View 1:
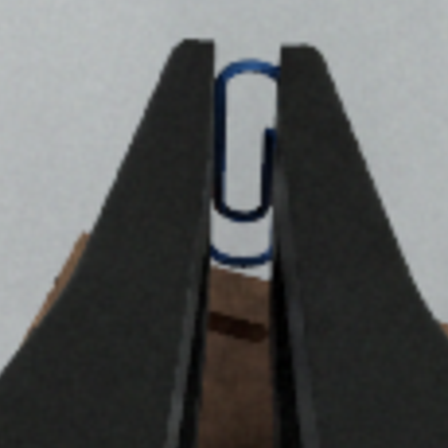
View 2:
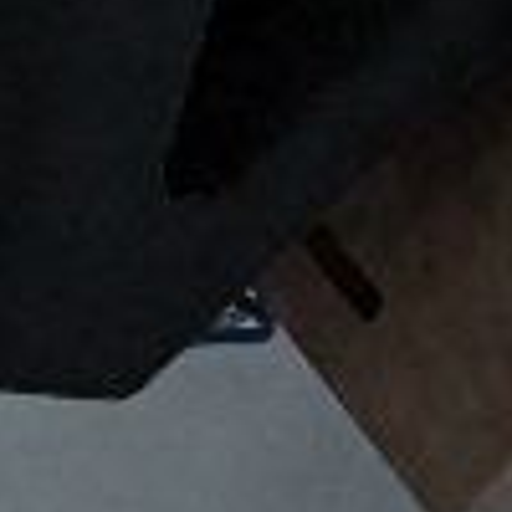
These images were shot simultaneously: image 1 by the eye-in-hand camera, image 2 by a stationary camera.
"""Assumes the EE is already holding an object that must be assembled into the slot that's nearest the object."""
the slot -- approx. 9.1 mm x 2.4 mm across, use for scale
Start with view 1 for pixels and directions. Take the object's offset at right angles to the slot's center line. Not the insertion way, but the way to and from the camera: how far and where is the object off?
4 mm too far from the camera
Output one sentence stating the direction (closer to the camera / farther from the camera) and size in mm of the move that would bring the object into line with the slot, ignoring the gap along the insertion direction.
Move it 4 mm closer to the camera.
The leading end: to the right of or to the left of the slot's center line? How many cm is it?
0.2 cm right
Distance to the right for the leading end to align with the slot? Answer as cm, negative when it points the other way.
-0.2
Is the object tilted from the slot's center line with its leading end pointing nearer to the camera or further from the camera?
Further
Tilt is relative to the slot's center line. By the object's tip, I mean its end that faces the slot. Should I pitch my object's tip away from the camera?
No.
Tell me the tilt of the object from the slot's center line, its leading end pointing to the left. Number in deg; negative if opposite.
0
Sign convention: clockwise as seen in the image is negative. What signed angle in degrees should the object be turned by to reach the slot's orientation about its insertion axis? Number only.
-14
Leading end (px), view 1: [240, 266]
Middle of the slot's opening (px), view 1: [222, 324]
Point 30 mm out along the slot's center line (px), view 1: [229, 96]
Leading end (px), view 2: [260, 309]
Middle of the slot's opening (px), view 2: [338, 266]
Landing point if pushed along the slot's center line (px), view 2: [304, 305]
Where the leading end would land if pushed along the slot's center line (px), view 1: [238, 294]
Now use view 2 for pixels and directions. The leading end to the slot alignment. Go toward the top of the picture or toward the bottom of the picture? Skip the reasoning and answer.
Up
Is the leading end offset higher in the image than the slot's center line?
No
